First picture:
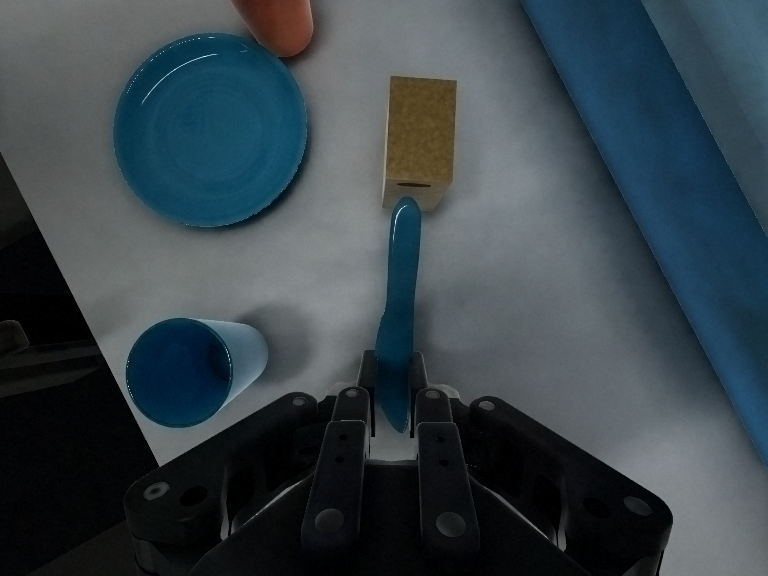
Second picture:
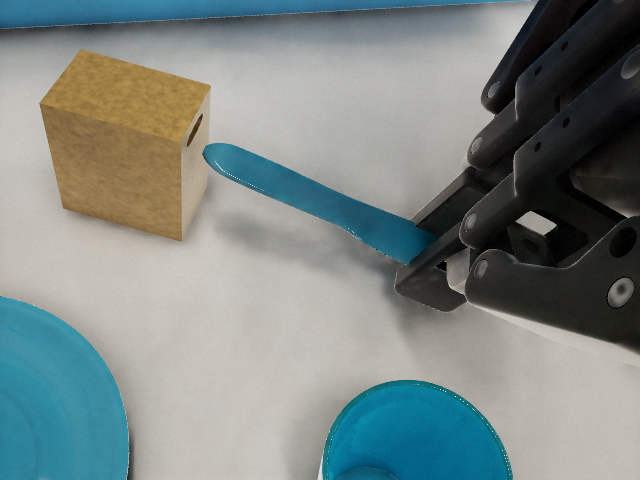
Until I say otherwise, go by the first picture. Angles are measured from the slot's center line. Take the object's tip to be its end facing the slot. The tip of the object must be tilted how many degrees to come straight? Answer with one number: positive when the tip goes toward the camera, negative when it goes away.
-12°
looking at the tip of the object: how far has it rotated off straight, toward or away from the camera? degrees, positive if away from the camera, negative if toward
-12°
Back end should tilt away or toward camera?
toward
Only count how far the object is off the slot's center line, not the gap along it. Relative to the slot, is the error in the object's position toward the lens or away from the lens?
Away from the lens
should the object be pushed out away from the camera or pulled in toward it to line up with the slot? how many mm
pulled in toward the camera, 4.8 mm
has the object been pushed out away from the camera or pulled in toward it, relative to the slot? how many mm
pushed out away from the camera, 4.8 mm
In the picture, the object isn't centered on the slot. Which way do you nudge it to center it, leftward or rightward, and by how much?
Rightward, 2.4 mm
